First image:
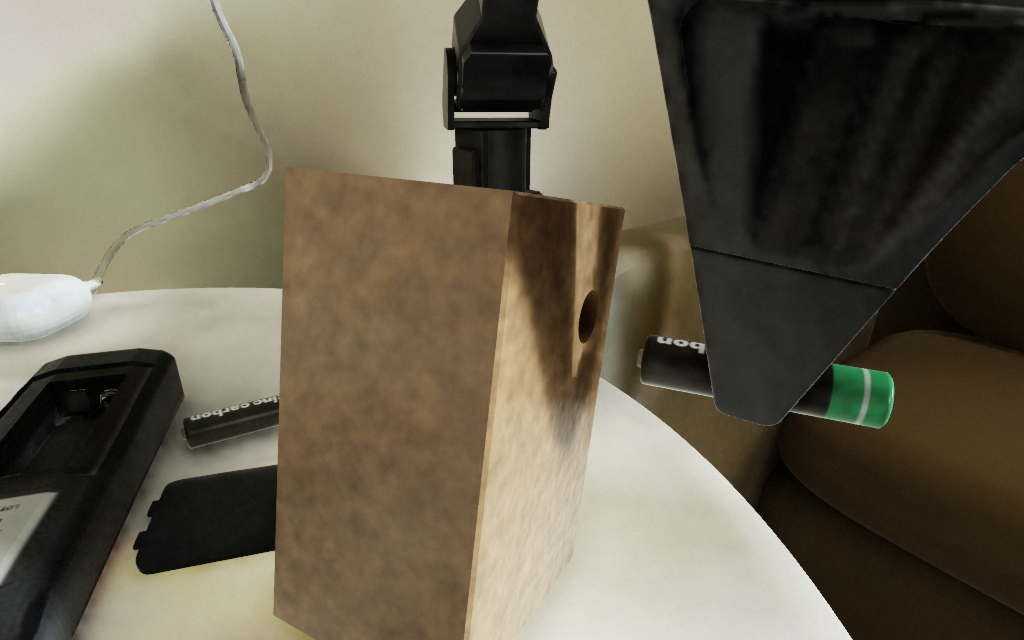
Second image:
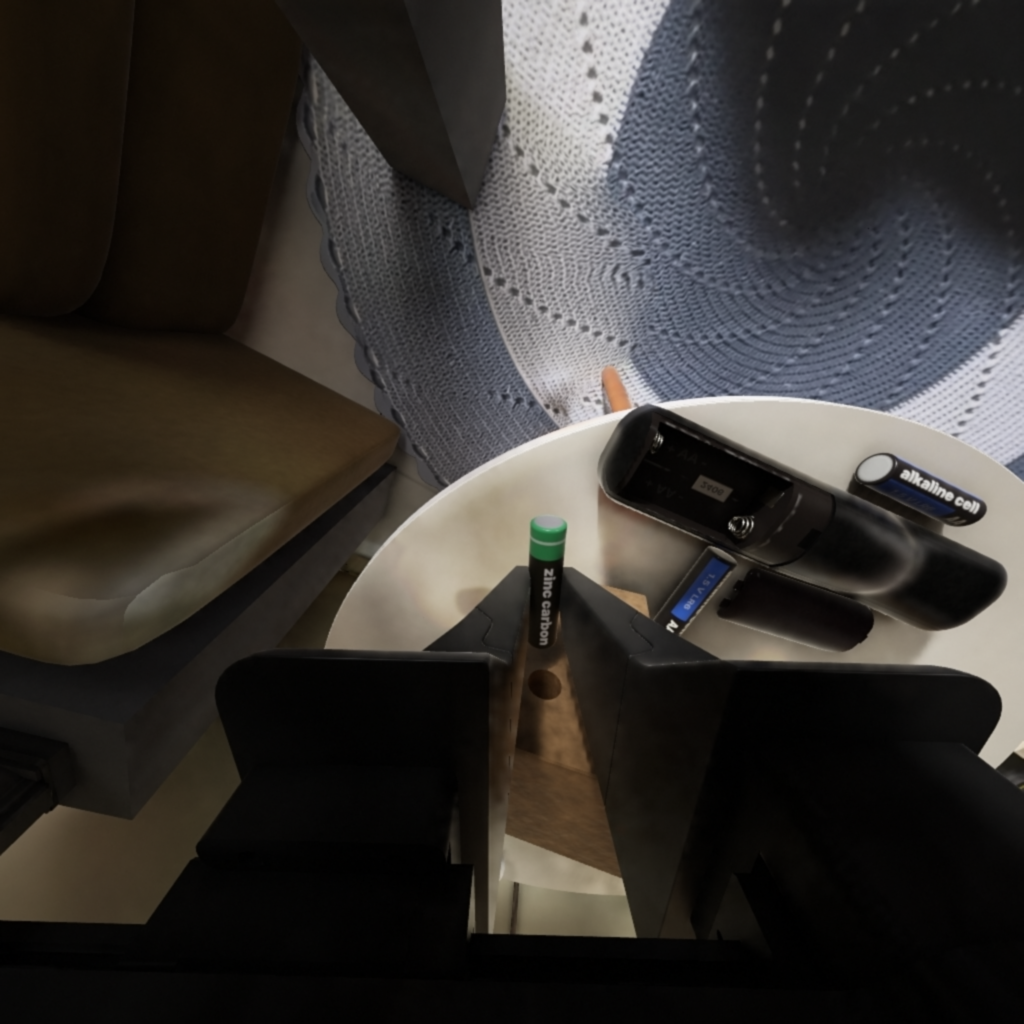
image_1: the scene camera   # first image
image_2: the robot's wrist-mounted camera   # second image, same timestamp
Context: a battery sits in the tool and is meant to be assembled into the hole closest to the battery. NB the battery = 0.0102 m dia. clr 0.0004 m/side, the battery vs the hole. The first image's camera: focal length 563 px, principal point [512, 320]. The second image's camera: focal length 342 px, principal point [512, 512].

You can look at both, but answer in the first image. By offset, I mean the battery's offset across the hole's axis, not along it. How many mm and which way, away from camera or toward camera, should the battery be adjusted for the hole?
5.8 mm toward the camera.
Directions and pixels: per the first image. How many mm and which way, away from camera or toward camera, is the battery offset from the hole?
5.8 mm away from the camera.
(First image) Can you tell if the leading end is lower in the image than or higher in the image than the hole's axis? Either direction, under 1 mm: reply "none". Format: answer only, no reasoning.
Lower
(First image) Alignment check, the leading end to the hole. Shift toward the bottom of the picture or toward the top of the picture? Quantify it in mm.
6.1 mm up
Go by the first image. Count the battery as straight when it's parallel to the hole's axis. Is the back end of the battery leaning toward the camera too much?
No
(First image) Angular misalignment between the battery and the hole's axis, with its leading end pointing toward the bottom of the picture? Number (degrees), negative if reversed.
3
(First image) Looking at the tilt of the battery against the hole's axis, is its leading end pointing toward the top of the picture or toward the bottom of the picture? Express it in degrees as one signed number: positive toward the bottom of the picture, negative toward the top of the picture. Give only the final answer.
3
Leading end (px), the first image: [638, 357]
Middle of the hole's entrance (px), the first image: [588, 316]
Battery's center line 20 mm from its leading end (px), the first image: [742, 375]
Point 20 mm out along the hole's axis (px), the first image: [687, 336]
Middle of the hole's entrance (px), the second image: [544, 683]
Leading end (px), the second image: [540, 640]
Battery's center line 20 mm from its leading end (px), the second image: [544, 591]
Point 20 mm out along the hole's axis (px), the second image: [555, 638]
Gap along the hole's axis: 10.6 mm
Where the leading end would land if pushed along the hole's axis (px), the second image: [535, 662]
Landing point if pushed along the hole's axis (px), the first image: [590, 346]
